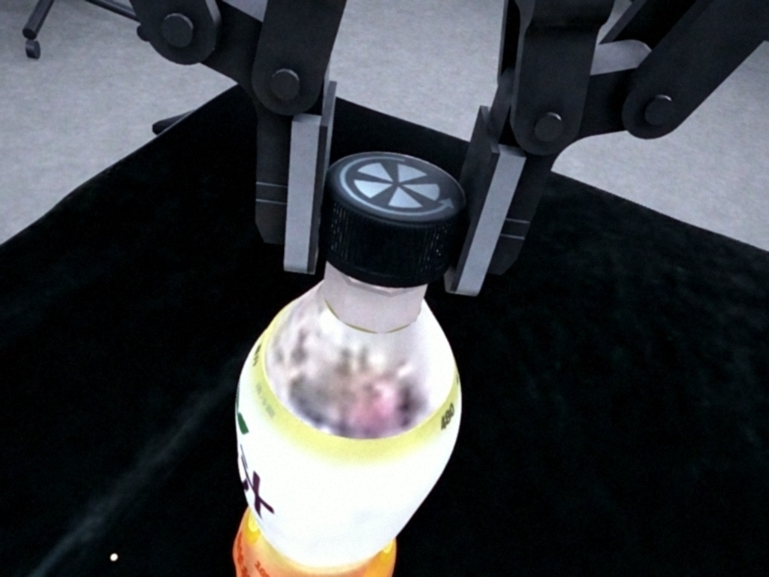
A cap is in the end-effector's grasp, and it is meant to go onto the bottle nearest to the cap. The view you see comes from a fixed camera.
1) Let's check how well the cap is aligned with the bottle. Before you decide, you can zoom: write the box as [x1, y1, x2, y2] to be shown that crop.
[280, 140, 480, 340]
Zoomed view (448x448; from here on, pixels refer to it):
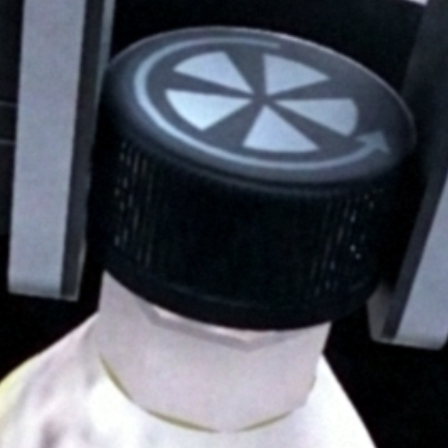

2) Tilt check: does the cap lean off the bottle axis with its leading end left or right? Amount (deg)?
Right, 1°

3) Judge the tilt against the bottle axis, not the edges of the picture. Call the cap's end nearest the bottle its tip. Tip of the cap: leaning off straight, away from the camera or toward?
Toward
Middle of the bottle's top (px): (228, 263)
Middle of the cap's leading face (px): (234, 235)
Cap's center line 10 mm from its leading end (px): (251, 153)
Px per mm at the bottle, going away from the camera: 6.3
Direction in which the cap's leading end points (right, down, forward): [-0.17, 0.77, 0.62]
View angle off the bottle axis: 48°
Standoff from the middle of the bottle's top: 4.2 mm
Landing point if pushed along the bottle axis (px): (228, 264)
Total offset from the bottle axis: 0.2 mm
